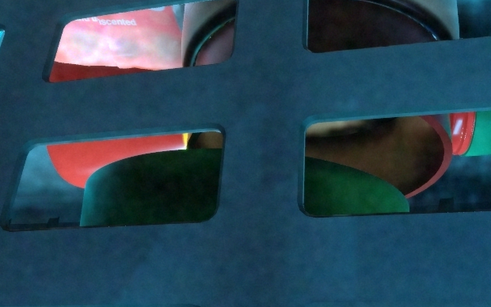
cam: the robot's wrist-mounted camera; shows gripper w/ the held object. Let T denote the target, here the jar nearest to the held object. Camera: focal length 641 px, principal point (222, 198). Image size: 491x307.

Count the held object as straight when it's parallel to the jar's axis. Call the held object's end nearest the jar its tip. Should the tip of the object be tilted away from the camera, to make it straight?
Yes
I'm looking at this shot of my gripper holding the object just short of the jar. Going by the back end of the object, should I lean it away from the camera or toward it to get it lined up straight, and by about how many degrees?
Toward the camera, 7°
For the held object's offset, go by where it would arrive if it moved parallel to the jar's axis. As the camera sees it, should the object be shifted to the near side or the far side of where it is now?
the far side
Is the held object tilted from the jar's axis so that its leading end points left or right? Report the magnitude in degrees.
1 deg right
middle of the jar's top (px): (315, 163)
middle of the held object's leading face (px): (244, 207)
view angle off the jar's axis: 62 deg
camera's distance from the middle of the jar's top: 14.7 cm
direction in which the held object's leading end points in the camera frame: [0.08, -0.95, 0.30]
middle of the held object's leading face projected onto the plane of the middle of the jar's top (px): (248, 150)
